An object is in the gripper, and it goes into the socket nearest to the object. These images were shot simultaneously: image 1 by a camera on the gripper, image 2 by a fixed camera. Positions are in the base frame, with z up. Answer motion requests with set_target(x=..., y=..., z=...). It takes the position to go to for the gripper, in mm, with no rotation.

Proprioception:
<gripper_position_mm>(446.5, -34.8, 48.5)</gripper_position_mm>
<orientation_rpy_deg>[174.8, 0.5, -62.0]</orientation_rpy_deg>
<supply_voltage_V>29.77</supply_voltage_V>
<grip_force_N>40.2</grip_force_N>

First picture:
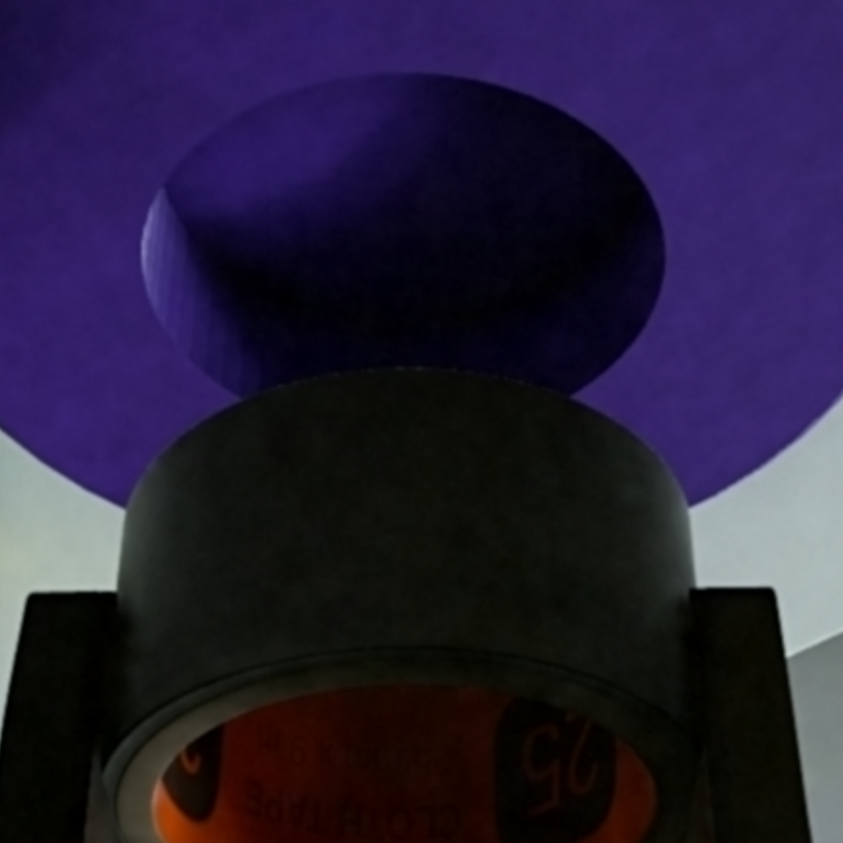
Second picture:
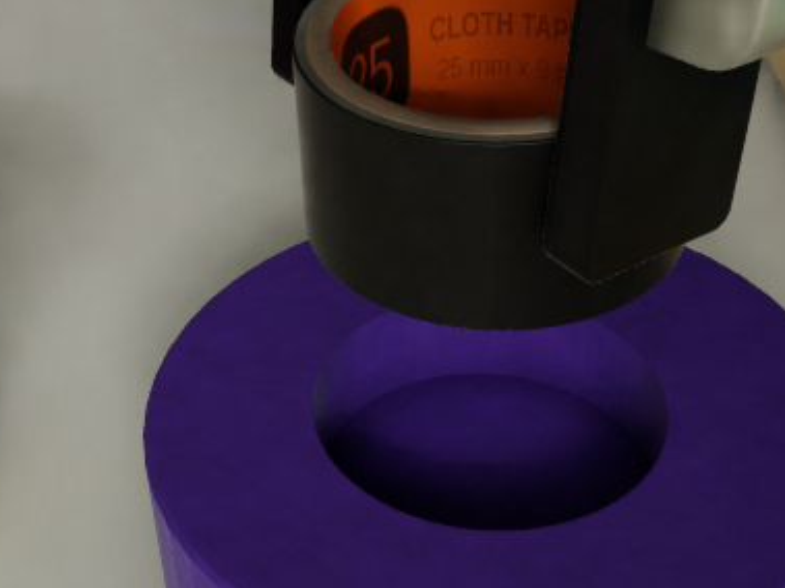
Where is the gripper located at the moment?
(446.5, -34.8, 48.5)
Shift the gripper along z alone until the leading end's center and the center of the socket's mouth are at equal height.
set_target(x=446.5, y=-34.8, z=16.9)
